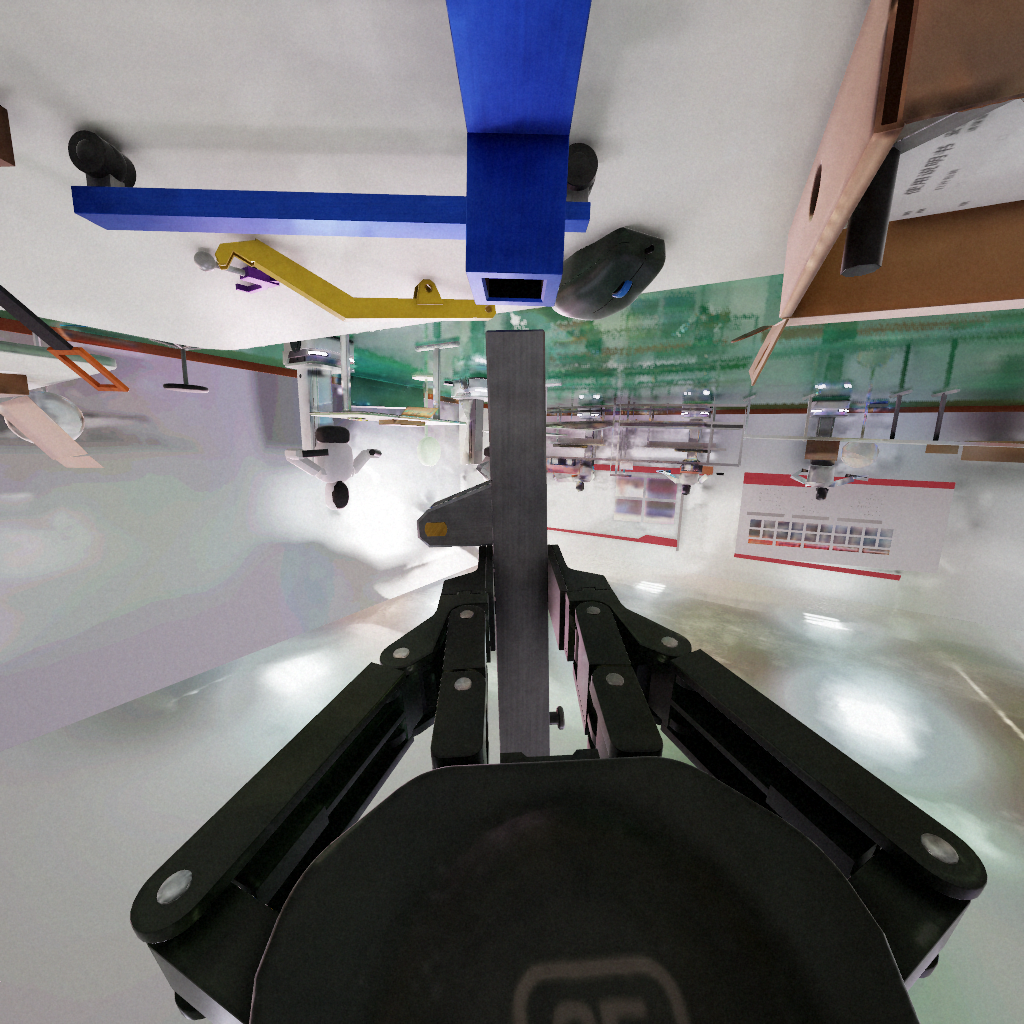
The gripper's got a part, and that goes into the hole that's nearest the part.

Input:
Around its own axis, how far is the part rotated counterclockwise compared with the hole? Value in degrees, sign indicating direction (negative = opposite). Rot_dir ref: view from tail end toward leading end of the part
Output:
-3

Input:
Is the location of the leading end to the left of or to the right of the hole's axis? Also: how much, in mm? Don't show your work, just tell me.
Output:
0.4 mm right

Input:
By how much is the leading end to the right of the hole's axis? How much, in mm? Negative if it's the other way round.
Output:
0.4

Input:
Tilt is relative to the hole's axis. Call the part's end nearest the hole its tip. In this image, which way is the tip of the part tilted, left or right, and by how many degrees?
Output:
Left, 3 degrees

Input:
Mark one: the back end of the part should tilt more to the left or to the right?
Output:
left

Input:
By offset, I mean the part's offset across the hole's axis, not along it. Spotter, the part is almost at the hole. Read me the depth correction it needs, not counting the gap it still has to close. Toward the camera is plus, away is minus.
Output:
-6.9 mm

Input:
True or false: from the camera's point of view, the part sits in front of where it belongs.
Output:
True

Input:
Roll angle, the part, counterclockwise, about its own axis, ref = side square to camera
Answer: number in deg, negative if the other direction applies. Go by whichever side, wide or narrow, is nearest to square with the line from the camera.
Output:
-3

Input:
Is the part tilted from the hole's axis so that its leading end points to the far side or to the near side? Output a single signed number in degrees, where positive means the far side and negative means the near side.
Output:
0

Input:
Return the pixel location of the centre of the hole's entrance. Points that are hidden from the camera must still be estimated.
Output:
(514, 290)

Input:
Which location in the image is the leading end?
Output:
(514, 336)

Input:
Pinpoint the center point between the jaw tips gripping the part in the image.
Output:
(518, 566)

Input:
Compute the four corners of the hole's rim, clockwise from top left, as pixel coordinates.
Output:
(482, 278), (545, 280), (541, 301), (487, 300)

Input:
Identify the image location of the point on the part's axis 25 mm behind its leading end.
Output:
(515, 408)

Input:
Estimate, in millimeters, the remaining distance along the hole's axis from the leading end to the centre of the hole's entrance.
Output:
17.6 mm

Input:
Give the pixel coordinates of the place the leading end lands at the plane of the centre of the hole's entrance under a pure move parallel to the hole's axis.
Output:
(515, 283)

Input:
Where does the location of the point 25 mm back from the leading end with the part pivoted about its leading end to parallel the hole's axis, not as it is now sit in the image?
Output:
(511, 408)

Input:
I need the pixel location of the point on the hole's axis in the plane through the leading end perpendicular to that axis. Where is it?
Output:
(512, 341)
